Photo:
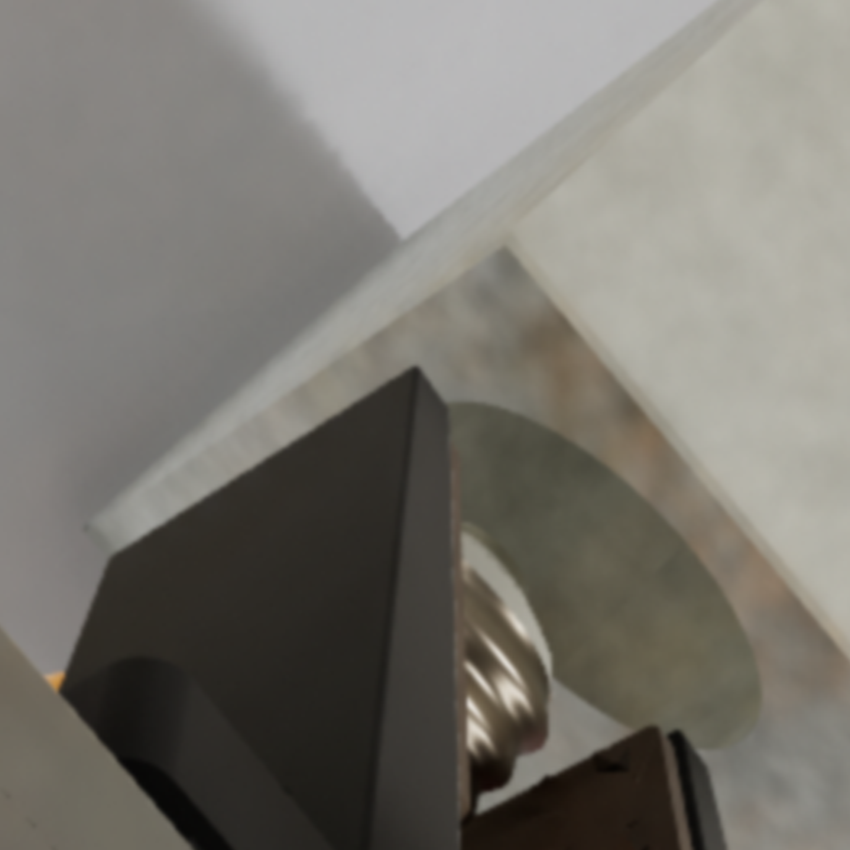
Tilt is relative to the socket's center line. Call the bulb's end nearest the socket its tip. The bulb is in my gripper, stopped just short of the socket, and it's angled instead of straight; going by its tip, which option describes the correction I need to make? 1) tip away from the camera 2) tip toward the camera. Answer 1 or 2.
1
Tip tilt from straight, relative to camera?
5° toward the camera.
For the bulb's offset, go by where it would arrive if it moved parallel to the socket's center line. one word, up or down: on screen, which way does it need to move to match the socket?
down
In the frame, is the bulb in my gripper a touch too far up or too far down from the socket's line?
up
